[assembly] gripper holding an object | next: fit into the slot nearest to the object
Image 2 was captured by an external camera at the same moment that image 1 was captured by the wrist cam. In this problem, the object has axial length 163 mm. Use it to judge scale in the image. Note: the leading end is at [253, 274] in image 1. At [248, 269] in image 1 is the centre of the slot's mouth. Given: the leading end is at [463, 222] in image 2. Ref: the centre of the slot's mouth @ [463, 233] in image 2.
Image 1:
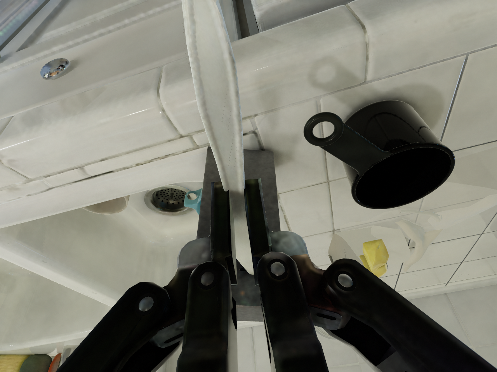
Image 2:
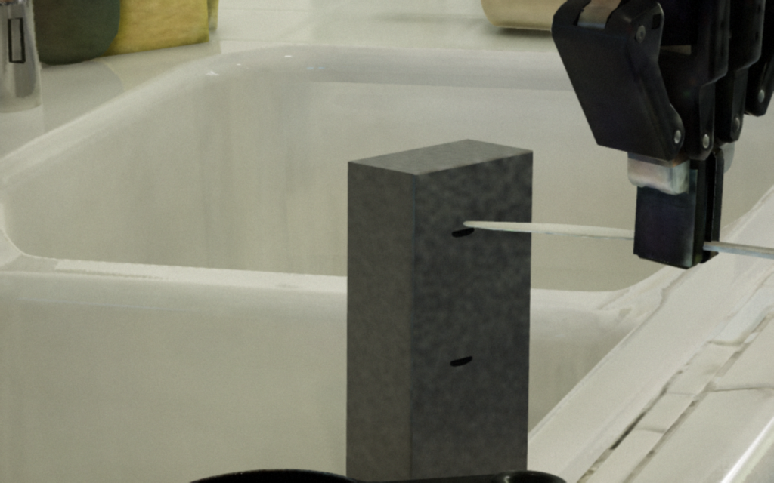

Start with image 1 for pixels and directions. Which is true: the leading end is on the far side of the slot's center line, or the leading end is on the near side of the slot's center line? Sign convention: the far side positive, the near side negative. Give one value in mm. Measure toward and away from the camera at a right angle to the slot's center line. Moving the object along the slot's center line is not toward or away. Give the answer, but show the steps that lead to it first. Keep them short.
Image 1: leading end at [253, 274], slot at [248, 269]
Image 2: leading end at [463, 222], slot at [463, 233]
Let g be the gap along the axis, d the offset away from image 1's camera, and s the offset to the right in image 1
s ≈ 4.1 mm
In image 1 it looks -2.0 mm out along the axis: 0.42 g + 0.91 d - 0.02 s = -2.0
In image 2 it looks -0.6 mm out along the axis: 0.75 g + 0.01 d - 0.66 s = -0.6
Solving: g = 2.9 mm, d = -3.4 mm
=> -3.4
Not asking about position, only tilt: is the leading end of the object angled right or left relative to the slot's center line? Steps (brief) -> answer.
Leading end at [253, 274]
50 mm back along its center line: [246, 235]
If it were straight, that would be at [265, 234]
The difference has a component of 17.7 px left
At about 1.96 px/mm, that's 17.7 / 1.96 = 9.0 mm
Its back end leans asin(9.0 / 50) = 10° that way, so its leading end points right
=> right
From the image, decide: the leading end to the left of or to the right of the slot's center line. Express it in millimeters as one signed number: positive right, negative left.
4.1
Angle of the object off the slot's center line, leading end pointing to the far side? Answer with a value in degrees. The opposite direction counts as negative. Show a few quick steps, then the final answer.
Leading end at [253, 274]
50 mm back along its center line: [246, 235]
If it were straight, that would be at [265, 234]
The difference has a component of 5.8 px to the near side
At about 1.68 px/mm, that's 5.8 / 1.68 = 3.5 mm
Its back end leans asin(3.5 / 50) = 4° that way, so its leading end points to the far side
=> 4
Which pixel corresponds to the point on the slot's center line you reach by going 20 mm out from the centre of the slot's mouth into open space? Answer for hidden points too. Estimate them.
[251, 255]
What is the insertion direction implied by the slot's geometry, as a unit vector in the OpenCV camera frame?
[-0.11, 0.64, 0.76]
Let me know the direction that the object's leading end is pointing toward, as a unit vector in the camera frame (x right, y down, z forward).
[0.08, 0.63, 0.77]
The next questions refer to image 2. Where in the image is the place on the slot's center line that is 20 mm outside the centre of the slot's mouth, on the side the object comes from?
[507, 242]
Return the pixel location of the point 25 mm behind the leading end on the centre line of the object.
[527, 230]
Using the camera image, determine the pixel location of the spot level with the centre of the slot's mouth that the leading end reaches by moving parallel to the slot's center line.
[457, 221]
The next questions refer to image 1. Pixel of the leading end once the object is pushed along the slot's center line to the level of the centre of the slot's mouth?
[252, 276]
